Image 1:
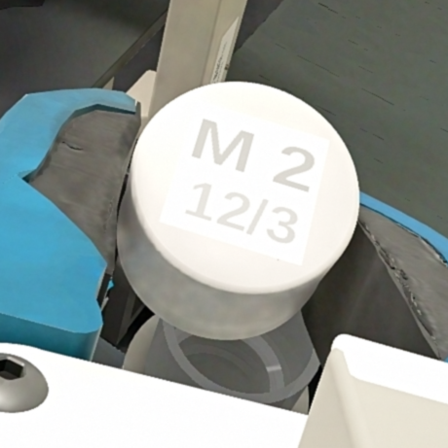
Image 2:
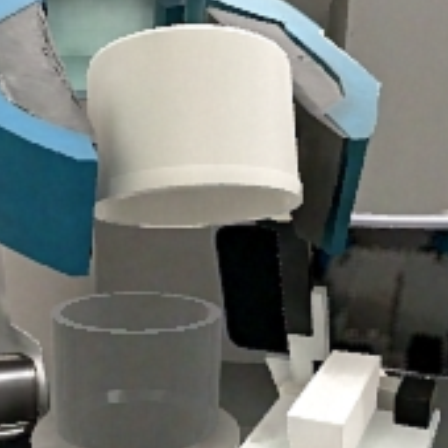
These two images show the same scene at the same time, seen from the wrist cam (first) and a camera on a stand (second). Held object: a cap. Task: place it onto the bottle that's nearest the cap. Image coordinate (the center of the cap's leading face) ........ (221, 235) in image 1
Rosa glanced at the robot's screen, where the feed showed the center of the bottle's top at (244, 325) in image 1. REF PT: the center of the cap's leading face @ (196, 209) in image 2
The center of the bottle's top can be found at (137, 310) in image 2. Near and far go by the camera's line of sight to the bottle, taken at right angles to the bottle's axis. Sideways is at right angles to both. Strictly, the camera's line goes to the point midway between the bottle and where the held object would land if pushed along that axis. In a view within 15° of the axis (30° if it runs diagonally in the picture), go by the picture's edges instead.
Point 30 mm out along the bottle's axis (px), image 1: (283, 243)
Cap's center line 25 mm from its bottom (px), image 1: (245, 184)
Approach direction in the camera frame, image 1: [-0.18, 0.66, 0.72]
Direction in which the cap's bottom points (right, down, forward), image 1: [-0.12, 0.45, 0.89]
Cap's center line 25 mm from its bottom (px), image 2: (189, 82)
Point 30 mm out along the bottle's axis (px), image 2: (137, 159)
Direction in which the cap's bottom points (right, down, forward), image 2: [0.05, 1.00, -0.01]
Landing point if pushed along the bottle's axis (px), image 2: (193, 313)
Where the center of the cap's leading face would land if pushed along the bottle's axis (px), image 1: (200, 291)

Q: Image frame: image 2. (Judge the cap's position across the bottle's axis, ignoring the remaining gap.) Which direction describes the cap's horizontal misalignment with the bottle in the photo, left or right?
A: Right

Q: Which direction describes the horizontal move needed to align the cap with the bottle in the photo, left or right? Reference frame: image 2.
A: Left

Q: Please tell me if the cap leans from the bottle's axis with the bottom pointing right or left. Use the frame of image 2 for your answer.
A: Right

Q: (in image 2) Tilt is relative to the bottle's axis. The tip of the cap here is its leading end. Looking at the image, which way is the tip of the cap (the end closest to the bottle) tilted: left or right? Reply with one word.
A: right

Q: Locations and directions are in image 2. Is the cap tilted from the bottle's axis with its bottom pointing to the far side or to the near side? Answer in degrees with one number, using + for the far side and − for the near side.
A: -15.6

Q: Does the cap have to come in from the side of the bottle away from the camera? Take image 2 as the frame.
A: No

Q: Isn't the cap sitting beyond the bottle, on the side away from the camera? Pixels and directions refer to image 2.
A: No

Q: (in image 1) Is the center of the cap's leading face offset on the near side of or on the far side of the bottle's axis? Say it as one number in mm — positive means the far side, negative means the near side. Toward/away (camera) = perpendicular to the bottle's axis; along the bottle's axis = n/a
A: +3.2

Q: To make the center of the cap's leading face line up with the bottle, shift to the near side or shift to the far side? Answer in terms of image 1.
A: Near side
